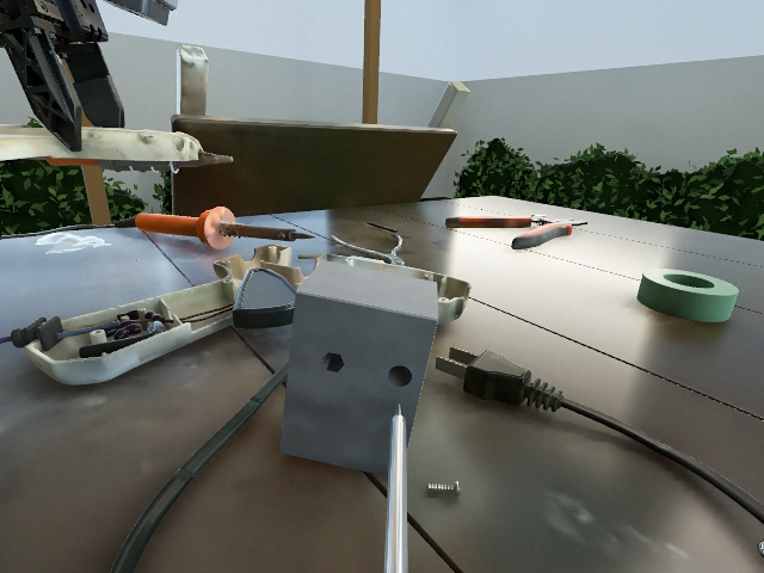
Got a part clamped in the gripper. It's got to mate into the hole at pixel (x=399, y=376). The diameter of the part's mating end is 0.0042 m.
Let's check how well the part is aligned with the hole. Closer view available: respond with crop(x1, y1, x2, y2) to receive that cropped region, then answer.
crop(290, 330, 460, 500)
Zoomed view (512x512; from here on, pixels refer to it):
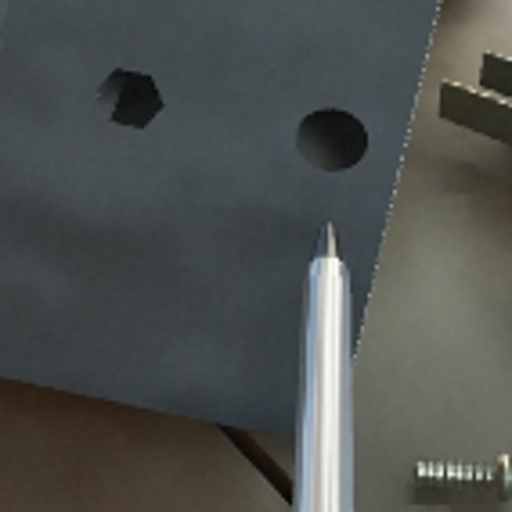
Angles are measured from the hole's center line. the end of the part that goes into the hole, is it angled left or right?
left
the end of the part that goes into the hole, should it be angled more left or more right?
right
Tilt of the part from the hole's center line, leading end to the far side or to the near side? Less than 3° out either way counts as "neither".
neither
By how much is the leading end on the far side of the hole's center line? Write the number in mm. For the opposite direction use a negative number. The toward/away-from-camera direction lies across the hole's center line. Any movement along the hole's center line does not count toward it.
+8
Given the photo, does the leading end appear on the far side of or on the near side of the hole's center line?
far side
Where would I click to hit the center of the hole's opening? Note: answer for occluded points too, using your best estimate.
(331, 140)
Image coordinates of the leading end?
(327, 226)
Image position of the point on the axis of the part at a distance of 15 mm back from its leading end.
(326, 335)
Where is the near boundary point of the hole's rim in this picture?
(335, 108)
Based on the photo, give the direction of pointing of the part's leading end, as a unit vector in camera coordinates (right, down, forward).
[0.04, -0.36, 0.93]
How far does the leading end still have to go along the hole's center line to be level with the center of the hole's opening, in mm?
3 mm
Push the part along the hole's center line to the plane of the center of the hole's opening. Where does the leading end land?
(329, 211)
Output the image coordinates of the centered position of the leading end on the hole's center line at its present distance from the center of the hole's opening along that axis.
(329, 154)
